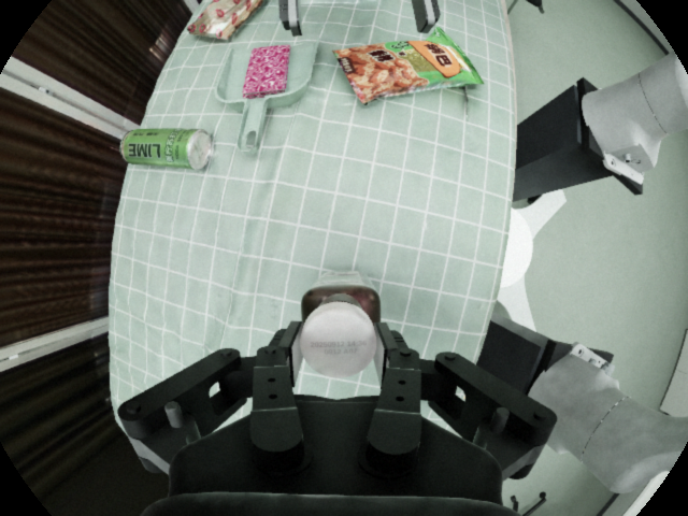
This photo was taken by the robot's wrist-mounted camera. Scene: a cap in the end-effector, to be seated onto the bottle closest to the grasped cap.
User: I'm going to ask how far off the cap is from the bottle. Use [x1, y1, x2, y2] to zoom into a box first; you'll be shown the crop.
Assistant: [260, 270, 380, 390]
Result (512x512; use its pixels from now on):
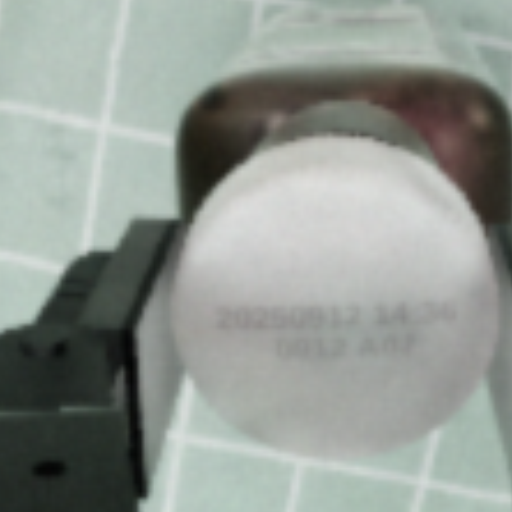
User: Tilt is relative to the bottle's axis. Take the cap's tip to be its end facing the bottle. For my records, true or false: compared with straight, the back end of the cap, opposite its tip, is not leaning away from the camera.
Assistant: False
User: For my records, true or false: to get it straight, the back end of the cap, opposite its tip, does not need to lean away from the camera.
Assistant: True
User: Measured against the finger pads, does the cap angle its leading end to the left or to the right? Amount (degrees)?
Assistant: 0°
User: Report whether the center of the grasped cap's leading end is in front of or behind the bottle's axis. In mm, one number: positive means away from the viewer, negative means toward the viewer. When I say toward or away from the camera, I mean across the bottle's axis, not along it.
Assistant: 0.3
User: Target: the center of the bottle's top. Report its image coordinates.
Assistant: [338, 240]
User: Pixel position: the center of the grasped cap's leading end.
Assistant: [336, 279]
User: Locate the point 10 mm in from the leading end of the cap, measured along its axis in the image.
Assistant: [335, 309]
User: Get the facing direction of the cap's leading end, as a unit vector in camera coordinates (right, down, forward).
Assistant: [-0.01, -0.11, 0.99]
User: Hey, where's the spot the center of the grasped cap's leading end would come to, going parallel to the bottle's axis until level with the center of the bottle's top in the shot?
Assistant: [340, 242]
